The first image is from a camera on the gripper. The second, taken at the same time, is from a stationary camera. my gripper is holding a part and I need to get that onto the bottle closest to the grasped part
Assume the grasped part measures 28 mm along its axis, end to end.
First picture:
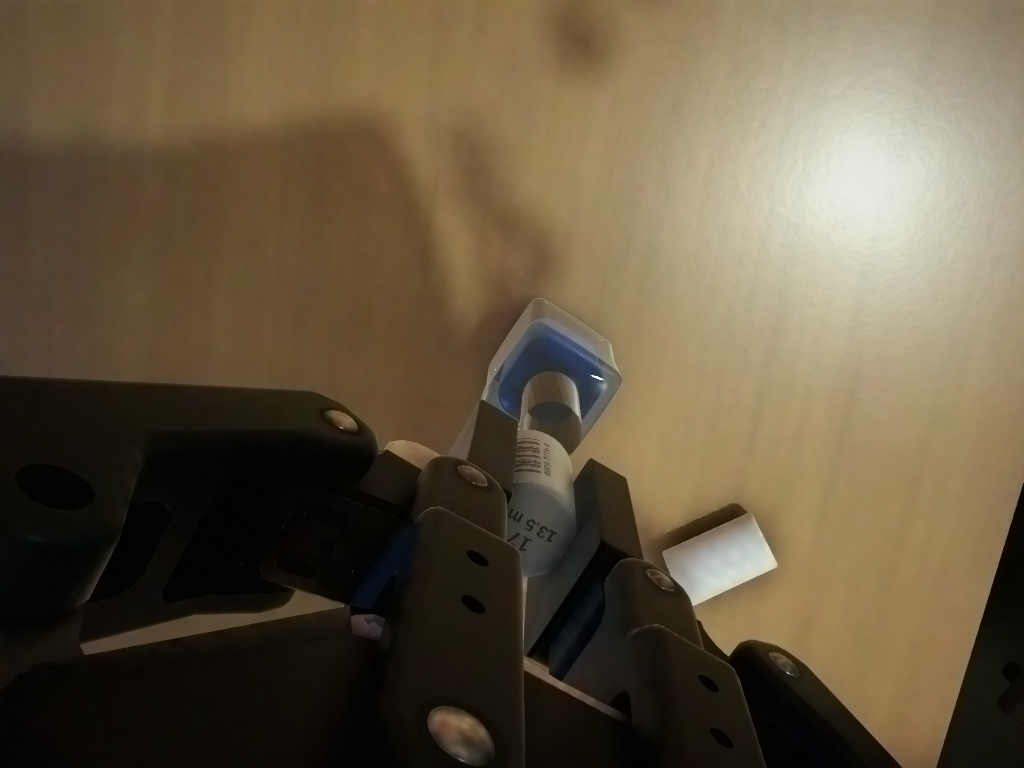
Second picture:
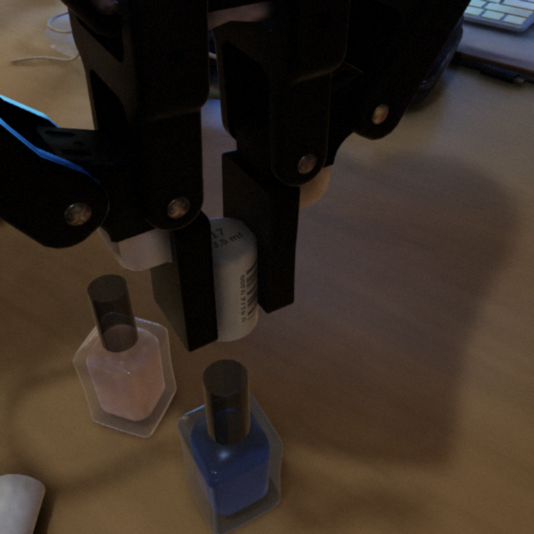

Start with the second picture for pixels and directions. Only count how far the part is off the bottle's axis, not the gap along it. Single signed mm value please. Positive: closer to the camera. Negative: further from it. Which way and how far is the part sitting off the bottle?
-4.9
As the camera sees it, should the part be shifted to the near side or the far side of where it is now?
the near side
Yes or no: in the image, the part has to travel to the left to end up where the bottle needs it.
Yes
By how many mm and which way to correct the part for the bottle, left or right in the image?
0.9 mm left
